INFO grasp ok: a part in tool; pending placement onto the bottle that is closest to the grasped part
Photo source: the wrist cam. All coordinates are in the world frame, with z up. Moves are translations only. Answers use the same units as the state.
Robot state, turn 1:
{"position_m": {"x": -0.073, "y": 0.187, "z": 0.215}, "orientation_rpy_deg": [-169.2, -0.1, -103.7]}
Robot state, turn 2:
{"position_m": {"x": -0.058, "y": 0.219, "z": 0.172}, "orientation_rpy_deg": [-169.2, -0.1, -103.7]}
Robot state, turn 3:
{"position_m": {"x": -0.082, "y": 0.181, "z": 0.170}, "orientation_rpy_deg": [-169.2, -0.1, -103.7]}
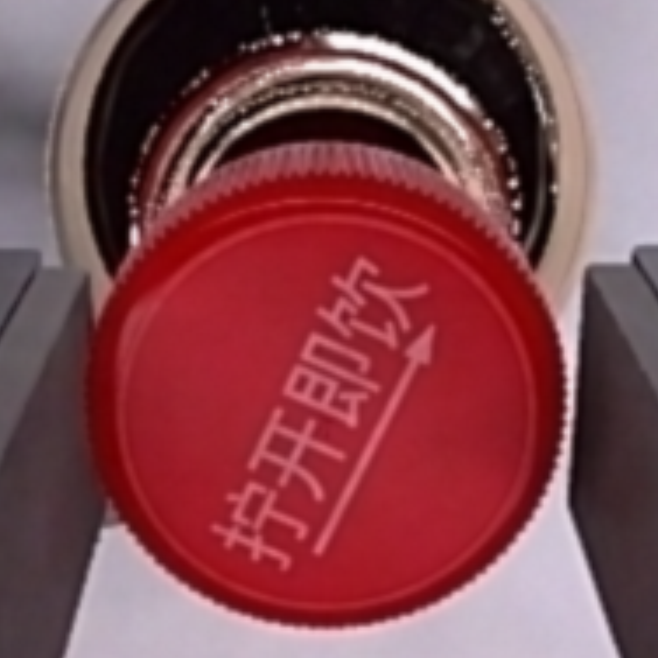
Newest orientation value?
[-169.2, -0.1, -103.7]
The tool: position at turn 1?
{"x": -0.073, "y": 0.187, "z": 0.215}
